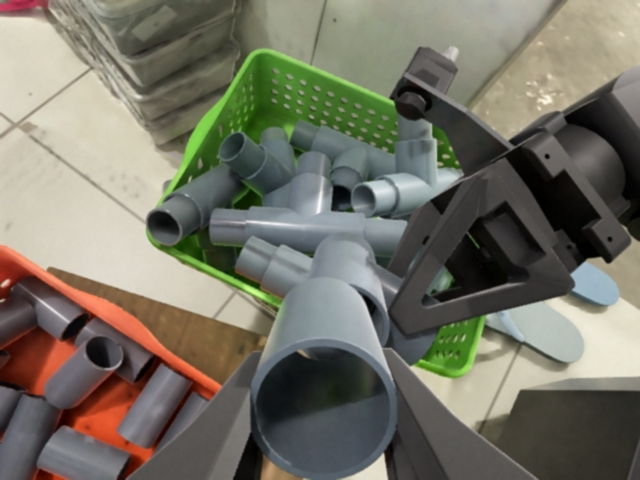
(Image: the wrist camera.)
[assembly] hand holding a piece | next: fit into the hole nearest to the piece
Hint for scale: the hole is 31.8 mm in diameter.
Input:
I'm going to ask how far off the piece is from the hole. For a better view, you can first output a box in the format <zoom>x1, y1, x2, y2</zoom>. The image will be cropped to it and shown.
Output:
<zoom>150, 100, 530, 480</zoom>
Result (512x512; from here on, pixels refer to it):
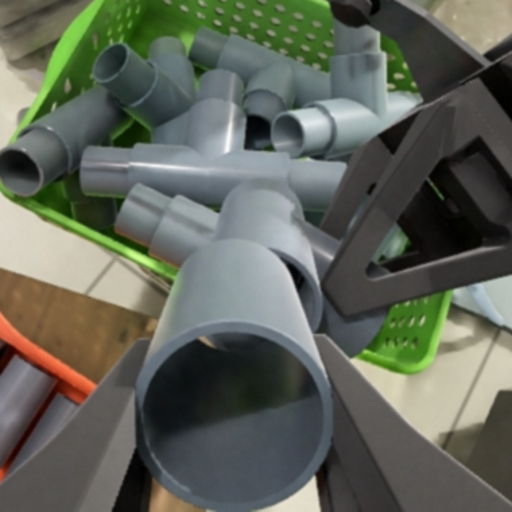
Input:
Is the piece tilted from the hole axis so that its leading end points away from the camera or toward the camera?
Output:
away
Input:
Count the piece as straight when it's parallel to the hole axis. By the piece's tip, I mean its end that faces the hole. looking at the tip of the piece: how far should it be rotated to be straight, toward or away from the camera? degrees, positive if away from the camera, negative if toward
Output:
-6°
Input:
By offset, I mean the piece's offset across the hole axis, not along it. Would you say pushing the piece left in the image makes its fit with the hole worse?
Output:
Yes
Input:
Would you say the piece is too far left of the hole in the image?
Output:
Yes
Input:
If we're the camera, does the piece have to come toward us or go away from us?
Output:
away from us
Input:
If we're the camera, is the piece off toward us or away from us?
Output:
toward us
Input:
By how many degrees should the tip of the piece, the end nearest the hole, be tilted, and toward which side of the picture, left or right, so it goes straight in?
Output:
3° to the right
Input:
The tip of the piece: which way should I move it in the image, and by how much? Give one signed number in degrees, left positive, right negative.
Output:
-3°
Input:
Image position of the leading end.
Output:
(233, 299)
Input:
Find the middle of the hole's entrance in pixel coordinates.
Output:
(257, 306)
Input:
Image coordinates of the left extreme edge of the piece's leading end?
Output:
(171, 294)
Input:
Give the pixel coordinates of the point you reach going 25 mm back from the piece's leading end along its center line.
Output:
(233, 338)
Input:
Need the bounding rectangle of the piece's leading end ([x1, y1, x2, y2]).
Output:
[171, 238, 295, 358]
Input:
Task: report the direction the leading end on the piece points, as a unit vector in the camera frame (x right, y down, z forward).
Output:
[0.01, -0.12, 0.99]
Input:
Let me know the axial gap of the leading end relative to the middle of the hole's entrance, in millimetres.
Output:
24.9
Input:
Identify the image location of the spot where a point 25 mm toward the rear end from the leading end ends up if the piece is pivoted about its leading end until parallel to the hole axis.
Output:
(226, 350)
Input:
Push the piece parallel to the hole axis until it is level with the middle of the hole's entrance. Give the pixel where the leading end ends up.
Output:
(238, 263)
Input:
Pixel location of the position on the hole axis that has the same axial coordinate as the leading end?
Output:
(256, 348)
